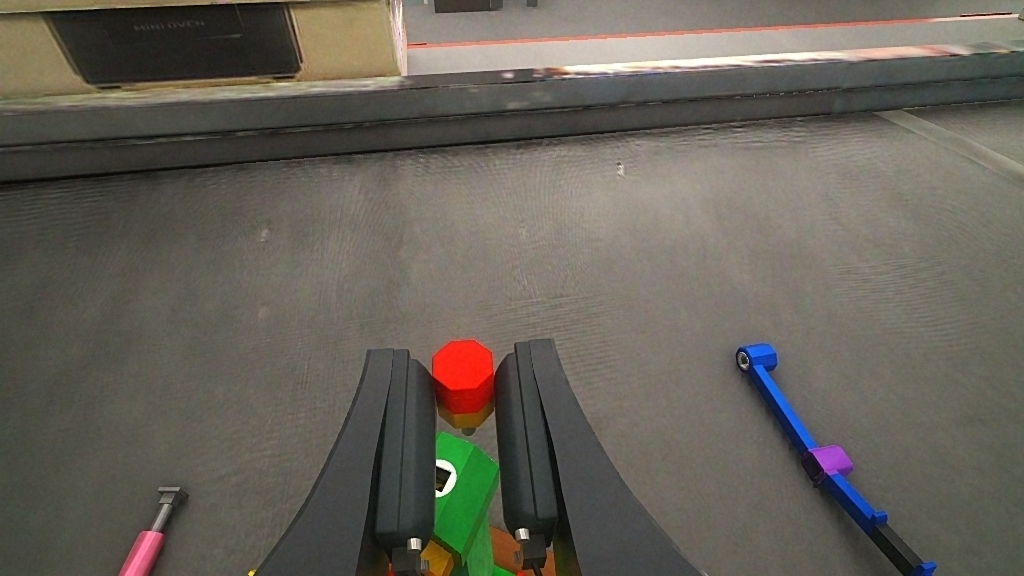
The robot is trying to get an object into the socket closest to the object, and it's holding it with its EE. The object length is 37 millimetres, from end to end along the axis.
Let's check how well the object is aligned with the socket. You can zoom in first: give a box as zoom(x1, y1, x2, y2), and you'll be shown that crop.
zoom(380, 340, 560, 520)
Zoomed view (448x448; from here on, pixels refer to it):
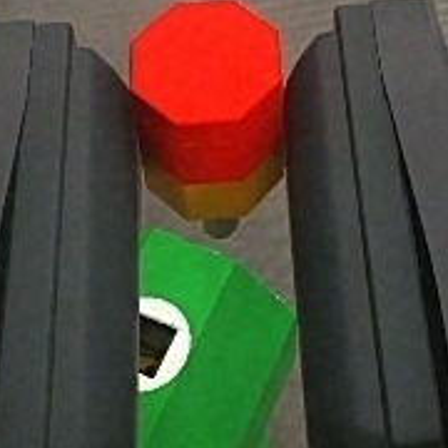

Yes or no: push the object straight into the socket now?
No. Shift the object 13 mm left and 4 mm to the near side. Then push it straight in.

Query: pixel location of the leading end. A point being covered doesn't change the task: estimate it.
(220, 227)

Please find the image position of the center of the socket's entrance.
(142, 343)

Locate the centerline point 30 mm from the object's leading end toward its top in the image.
(209, 95)

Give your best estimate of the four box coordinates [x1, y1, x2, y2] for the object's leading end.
[202, 211, 238, 244]

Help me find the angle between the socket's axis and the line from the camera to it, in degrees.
25°

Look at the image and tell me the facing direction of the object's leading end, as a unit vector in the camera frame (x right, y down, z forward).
[-0.02, 0.70, 0.71]

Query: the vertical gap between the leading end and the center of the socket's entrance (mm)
19 mm

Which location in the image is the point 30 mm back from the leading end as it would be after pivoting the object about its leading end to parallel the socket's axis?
(205, 90)

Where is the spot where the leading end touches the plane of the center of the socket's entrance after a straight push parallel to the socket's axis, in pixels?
(228, 297)
